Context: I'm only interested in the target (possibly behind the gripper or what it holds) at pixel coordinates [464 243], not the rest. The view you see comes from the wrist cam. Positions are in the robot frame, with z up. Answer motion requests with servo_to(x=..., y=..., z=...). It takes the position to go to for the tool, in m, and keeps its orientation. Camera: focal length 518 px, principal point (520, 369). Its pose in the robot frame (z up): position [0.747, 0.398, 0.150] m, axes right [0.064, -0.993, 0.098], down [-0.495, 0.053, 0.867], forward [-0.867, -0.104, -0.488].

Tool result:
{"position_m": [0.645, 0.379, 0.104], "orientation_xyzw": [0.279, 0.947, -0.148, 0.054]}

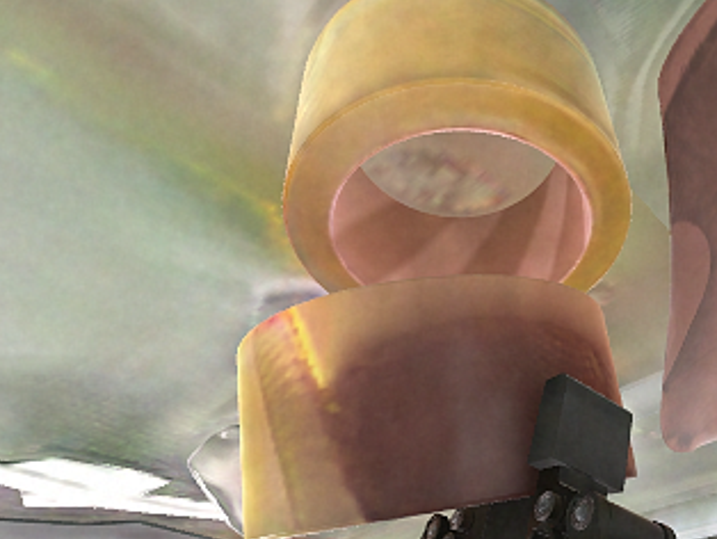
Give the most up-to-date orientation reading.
[0.279, 0.947, -0.148, 0.054]

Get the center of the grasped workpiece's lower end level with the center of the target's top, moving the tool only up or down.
servo_to(x=0.645, y=0.379, z=0.067)
